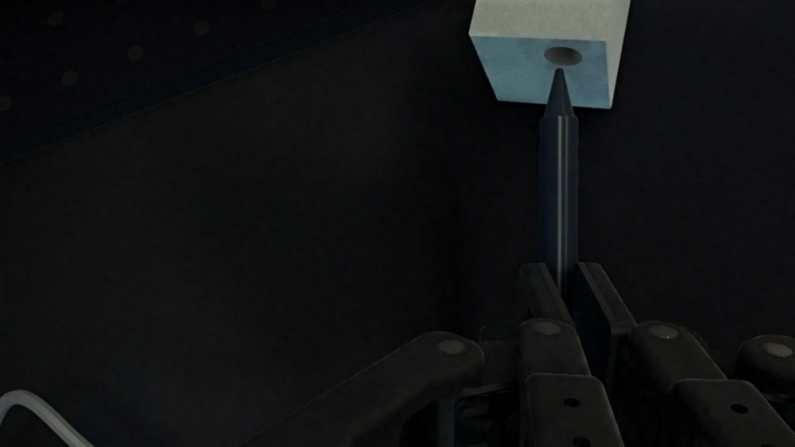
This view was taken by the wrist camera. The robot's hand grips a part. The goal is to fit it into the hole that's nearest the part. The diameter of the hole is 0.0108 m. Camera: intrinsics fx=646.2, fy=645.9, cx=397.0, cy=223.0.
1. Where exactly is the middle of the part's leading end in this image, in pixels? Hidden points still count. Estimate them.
[559, 68]

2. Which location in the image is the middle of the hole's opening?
[563, 56]

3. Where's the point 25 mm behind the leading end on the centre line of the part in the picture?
[558, 158]

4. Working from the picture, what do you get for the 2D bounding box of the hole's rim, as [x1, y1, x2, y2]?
[543, 46, 582, 65]

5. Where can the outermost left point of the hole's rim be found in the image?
[543, 53]

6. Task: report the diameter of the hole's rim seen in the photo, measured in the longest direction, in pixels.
39

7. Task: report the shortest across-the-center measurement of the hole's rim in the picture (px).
18

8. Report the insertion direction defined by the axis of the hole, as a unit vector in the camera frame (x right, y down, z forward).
[0.23, -0.95, 0.19]

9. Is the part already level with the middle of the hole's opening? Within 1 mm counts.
No

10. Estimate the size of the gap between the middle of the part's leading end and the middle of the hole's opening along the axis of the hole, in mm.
7

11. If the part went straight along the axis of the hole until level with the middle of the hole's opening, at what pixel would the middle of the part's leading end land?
[563, 45]

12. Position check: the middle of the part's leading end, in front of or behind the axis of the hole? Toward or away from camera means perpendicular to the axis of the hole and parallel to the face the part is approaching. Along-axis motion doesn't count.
In front

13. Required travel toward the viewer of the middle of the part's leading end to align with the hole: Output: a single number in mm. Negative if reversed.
-6

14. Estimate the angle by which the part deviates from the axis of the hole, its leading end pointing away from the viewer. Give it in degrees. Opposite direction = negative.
-6

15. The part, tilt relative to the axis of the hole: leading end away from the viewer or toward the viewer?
Toward

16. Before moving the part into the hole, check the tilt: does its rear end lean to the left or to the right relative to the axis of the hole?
Right

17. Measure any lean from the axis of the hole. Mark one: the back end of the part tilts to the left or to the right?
right
